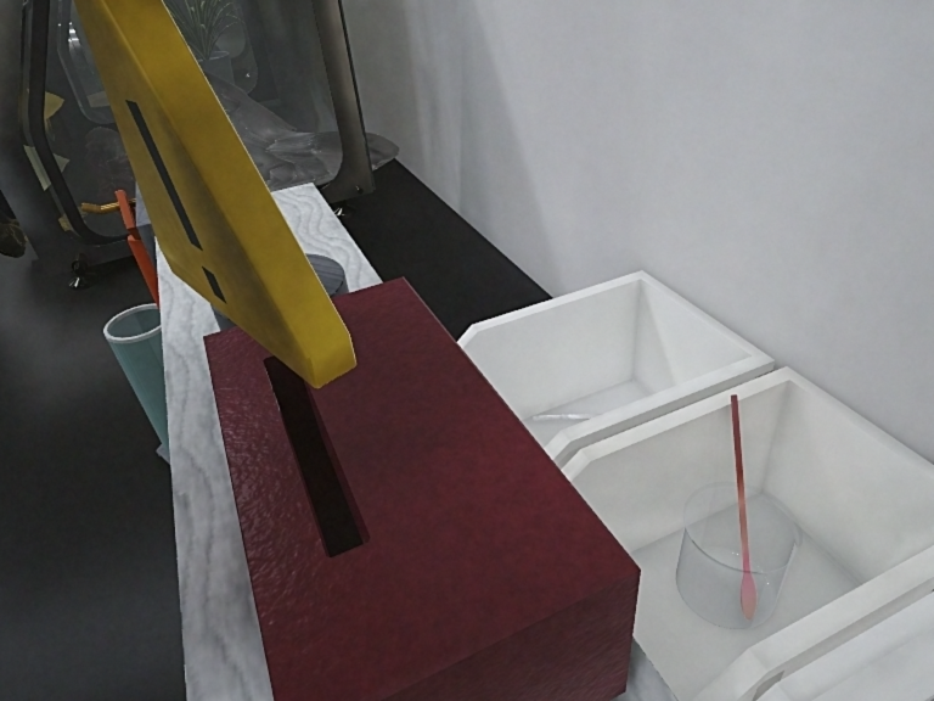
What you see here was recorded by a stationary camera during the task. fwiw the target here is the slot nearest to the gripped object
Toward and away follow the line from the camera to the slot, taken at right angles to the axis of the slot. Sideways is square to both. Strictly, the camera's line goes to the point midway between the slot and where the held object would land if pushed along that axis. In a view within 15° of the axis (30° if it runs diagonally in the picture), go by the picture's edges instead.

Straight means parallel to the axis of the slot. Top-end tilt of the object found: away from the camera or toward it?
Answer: The top end is tilted 3° away from the camera.
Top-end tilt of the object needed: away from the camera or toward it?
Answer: The top end needs tilting 3° toward the camera.
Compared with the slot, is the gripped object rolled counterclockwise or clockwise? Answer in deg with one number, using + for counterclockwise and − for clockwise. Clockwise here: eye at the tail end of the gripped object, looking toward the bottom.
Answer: 16
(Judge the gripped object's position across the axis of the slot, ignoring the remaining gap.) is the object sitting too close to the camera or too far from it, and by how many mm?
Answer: too close to the camera, 1 mm
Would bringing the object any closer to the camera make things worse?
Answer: Yes
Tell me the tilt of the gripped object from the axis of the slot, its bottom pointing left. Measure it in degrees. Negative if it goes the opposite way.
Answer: -3
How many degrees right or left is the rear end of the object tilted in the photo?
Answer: 3° left.
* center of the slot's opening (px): [307, 433]
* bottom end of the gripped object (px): [250, 312]
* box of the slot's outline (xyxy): [262, 349, 371, 559]
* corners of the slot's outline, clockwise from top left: [262, 359], [293, 349], [371, 540], [327, 559]
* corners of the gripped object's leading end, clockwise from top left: [172, 274], [205, 260], [360, 367], [317, 393]
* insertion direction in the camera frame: [0.09, 0.80, 0.59]
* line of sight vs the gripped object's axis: 64 deg
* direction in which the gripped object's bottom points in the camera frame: [0.16, 0.81, 0.57]
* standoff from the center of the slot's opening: 30 mm
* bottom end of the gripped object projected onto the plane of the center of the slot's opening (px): [294, 440]
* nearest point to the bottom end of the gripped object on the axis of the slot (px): [265, 306]
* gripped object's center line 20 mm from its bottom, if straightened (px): [211, 202]
